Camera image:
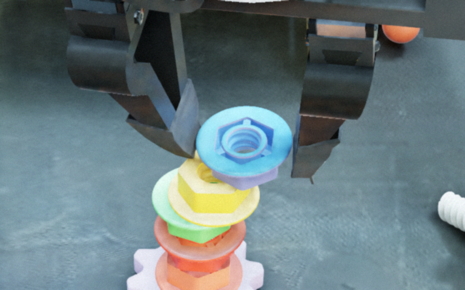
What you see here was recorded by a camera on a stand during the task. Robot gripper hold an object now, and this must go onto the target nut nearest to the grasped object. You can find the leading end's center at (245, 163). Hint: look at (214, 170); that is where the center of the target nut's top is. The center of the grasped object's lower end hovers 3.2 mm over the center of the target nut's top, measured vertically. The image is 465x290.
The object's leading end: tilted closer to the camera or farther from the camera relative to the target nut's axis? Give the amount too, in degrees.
Farther, 5.5°
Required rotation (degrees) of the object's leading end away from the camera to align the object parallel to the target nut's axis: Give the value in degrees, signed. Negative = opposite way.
-5.5
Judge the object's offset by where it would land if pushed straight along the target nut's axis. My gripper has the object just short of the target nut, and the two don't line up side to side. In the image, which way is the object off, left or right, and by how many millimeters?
Right, 11.4 mm
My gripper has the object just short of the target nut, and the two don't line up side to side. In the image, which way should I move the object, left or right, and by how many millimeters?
Left, 11.4 mm
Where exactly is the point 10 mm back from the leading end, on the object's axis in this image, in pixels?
(244, 144)
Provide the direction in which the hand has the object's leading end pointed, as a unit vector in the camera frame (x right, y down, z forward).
[0.06, 0.68, 0.73]
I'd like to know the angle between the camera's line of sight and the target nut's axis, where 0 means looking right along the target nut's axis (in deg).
47.0°
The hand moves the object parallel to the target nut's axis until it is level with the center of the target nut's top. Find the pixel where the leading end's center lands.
(245, 169)
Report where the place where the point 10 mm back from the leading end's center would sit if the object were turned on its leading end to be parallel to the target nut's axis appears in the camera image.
(246, 142)
